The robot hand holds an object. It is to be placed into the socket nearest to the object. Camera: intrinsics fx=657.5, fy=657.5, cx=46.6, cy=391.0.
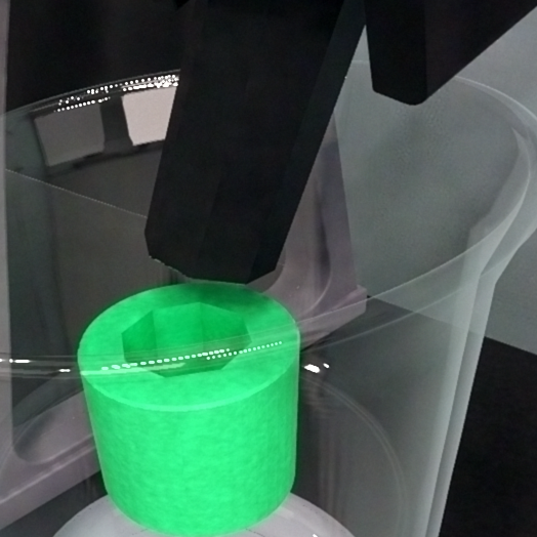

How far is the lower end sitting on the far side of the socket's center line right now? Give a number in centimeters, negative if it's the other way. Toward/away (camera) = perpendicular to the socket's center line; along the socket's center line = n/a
0.47

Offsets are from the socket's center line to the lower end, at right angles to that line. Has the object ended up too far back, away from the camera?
Yes

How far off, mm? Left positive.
-4.8 mm

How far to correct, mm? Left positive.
4.8 mm

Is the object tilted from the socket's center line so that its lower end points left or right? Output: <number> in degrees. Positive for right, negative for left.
-18

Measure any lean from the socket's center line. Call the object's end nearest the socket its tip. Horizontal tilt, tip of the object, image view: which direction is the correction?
Right
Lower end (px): (207, 252)
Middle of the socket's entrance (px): (183, 337)
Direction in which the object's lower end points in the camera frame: [-0.12, 0.78, 0.62]
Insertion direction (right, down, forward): [0.20, 0.78, 0.60]
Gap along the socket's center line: 1.28 cm
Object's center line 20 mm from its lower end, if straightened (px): (199, 126)
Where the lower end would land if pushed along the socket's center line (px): (211, 319)
